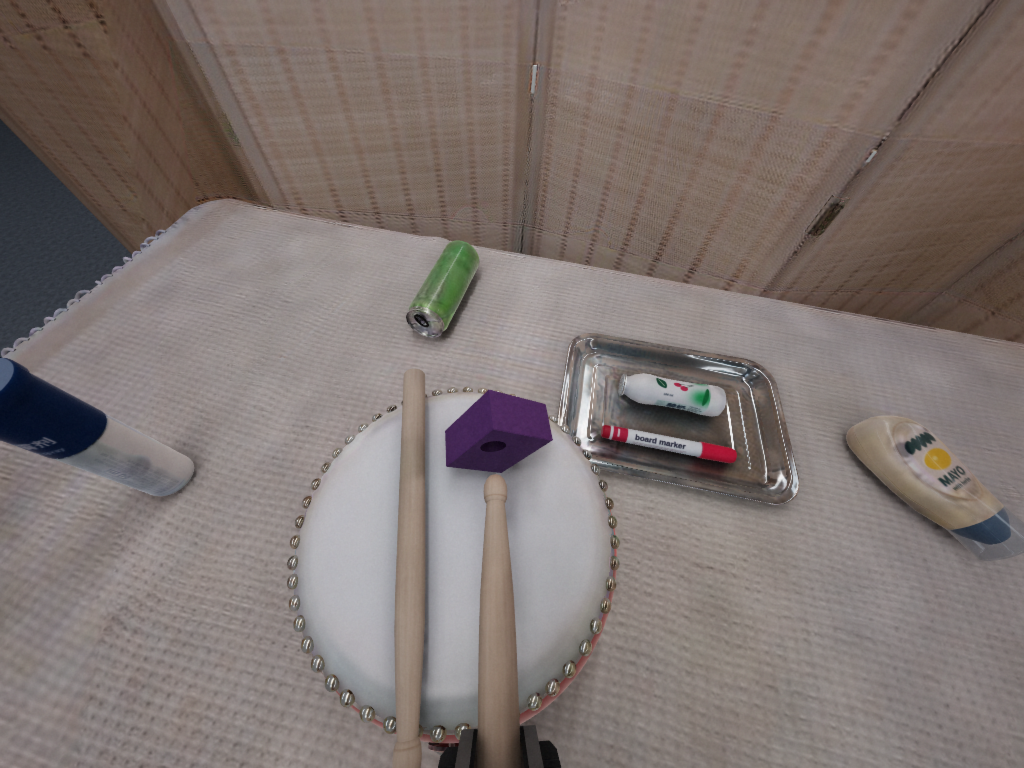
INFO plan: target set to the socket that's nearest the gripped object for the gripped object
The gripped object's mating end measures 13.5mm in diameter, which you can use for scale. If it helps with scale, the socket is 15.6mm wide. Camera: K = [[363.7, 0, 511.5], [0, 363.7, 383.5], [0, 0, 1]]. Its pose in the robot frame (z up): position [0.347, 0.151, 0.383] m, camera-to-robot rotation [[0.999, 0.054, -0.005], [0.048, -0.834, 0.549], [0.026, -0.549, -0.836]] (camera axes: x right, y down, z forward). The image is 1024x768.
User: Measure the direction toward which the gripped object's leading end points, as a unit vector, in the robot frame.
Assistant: [-0.09, 0.99, -0.08]
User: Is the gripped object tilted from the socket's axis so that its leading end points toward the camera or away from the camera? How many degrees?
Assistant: away, 4 degrees
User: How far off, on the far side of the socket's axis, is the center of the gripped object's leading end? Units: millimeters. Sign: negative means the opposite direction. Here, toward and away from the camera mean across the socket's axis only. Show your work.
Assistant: Leading end at (495, 475), socket at (493, 446)
Gap along the axis ≈ 16.7 mm
Pushed straight in, it lands at (492, 448)
Its miss has a component of 1.6 px away from the camera
Scale that way ≈ 0.66 px/mm
Offset = 1.6 / 0.66 = 2.4 mm
=> 2.4
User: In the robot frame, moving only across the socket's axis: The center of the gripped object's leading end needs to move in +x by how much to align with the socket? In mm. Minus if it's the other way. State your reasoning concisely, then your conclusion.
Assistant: Move right ≈ 0.5 mm, along [0.98, 0.17, 0.02]
Move away from the camera ≈ -2.5 mm, along [0.02, 0.00, -1.00]
x: 0.5 × 0.98 + -2.5 × 0.02 = 0.4 mm
=> 0.4
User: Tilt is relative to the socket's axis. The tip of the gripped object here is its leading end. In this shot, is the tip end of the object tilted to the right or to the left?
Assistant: It's tilted to the right.
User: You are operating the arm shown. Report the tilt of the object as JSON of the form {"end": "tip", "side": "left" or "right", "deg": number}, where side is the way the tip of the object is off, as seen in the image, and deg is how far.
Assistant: {"end": "tip", "side": "right", "deg": 5}
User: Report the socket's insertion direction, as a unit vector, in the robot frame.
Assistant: [-0.17, 0.98, 0.00]
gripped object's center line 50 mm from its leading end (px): (496, 569)
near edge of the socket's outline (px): (492, 441)
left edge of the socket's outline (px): (480, 448)
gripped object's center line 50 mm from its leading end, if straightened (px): (505, 569)
